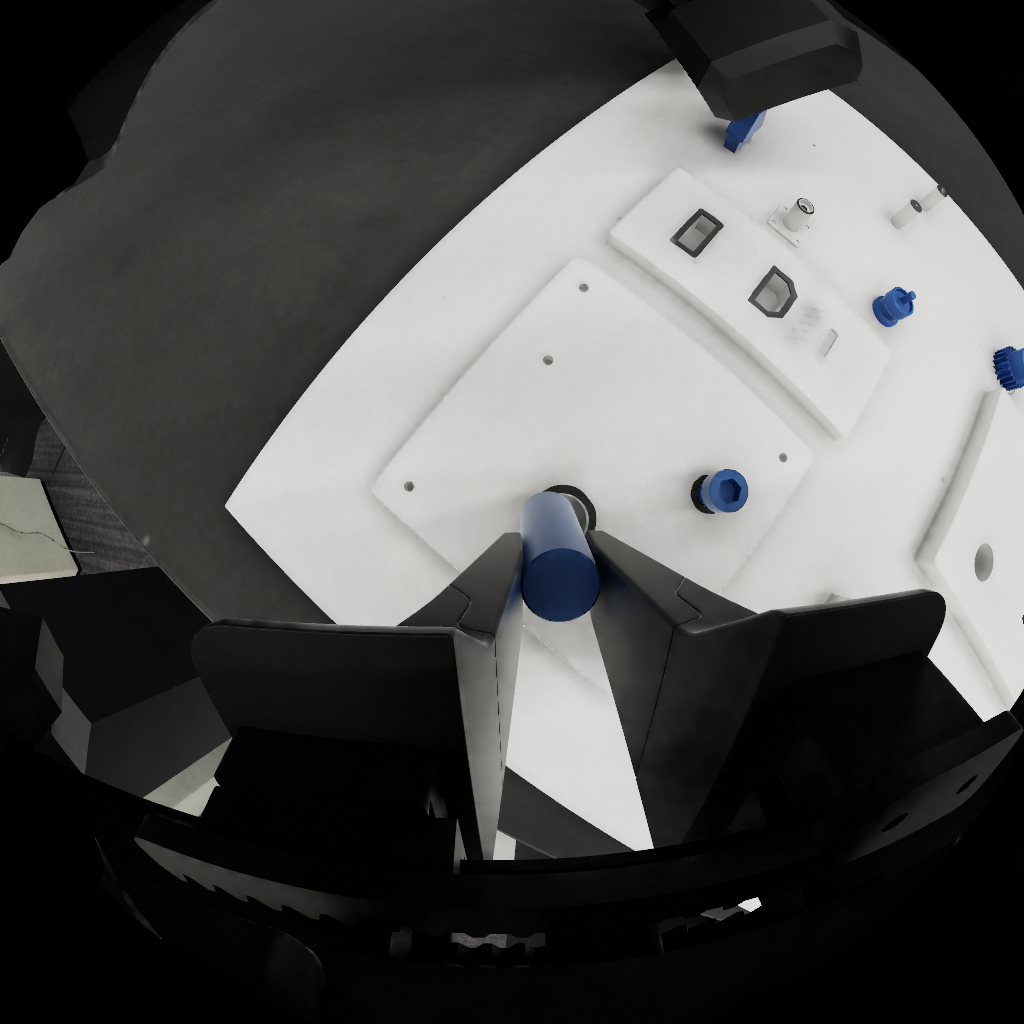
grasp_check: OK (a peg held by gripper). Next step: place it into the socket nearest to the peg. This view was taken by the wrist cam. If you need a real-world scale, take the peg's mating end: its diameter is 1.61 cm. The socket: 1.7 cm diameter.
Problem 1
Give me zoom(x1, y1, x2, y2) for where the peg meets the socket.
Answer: zoom(430, 450, 620, 640)
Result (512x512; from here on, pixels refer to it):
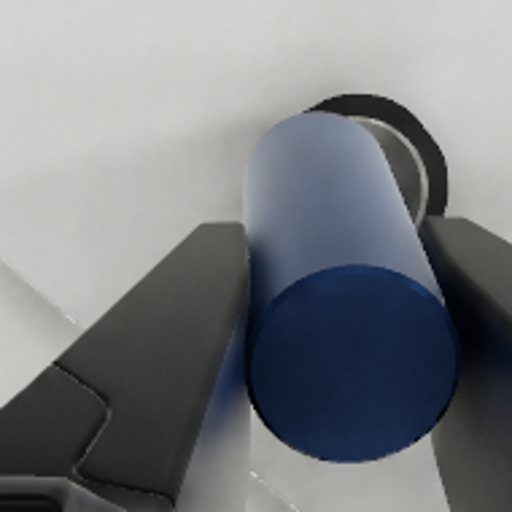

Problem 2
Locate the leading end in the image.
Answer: (316, 181)

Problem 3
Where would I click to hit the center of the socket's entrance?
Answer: (355, 189)

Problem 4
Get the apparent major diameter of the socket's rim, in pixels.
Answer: 147 px

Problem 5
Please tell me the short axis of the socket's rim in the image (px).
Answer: 145 px

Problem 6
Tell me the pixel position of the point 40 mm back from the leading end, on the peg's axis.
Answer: (343, 316)

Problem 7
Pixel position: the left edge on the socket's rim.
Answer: (281, 189)

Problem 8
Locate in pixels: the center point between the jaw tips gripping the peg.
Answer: (315, 276)

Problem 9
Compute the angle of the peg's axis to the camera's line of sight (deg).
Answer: 16°

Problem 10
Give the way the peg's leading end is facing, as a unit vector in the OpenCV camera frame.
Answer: [0.02, -0.26, 0.97]

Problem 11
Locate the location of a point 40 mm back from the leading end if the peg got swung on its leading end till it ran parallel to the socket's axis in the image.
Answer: (325, 179)

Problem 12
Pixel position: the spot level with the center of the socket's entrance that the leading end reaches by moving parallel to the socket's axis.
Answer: (315, 182)

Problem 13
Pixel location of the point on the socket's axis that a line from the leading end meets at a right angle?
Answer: (359, 190)

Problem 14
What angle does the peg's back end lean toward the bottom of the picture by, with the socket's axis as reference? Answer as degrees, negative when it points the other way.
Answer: 16

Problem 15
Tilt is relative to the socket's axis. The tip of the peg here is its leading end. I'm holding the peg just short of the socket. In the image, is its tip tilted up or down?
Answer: Up

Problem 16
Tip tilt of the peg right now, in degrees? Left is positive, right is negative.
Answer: +2°

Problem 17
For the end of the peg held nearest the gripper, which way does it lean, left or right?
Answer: right

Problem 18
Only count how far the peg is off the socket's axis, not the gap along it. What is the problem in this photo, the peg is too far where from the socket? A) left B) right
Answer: A
